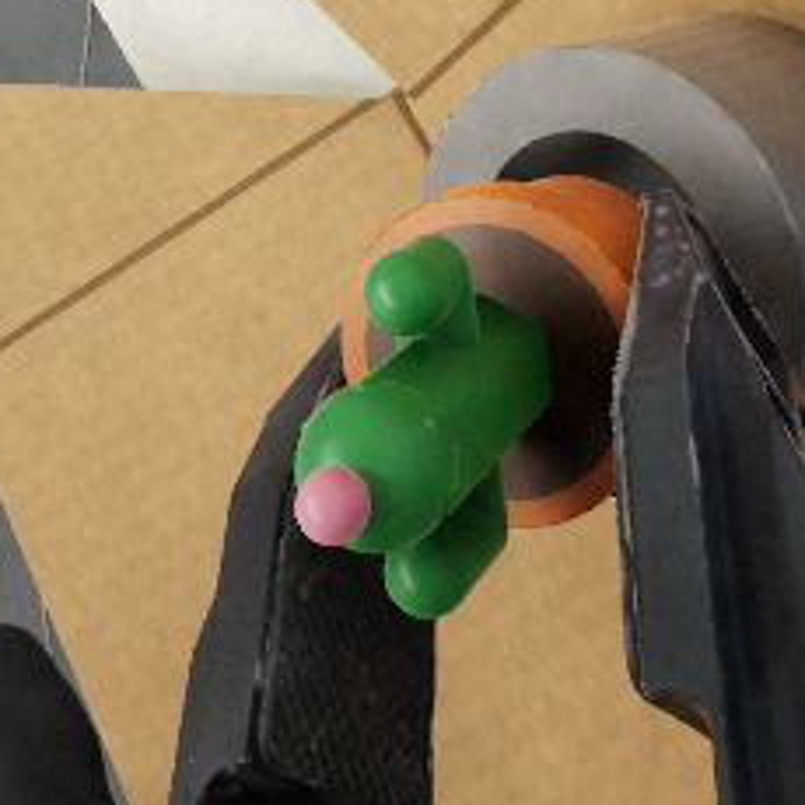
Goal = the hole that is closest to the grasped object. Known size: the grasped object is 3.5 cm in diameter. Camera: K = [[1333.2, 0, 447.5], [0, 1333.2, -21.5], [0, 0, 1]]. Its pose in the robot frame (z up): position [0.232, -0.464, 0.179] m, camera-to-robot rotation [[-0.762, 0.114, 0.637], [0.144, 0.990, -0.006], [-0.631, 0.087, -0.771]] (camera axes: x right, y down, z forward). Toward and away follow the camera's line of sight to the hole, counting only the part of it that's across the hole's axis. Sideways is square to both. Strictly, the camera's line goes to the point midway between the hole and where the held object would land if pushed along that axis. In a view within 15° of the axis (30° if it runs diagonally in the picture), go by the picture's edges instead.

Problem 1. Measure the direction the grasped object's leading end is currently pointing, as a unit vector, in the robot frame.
[0.27, -0.02, -0.96]
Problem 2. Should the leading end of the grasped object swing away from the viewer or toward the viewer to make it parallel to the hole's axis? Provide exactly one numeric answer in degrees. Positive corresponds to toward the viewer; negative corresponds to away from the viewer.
14.3
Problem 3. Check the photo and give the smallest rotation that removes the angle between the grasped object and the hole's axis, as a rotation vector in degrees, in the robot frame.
[1, 16, 0]
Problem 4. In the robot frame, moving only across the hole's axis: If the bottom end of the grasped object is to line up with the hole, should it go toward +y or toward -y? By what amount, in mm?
0.1 mm -y
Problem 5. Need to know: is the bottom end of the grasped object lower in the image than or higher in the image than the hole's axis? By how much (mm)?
0.3 mm lower
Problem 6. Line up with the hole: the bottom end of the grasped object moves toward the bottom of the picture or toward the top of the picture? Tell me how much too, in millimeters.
0.3 mm up
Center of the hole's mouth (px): (592, 274)
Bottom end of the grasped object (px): (577, 283)
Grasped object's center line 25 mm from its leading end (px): (504, 350)
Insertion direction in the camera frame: [0.63, -0.09, 0.77]
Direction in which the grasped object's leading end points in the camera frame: [0.40, -0.07, 0.91]
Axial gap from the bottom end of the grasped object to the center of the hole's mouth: 4.2 mm
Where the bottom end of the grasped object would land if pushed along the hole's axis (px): (596, 275)
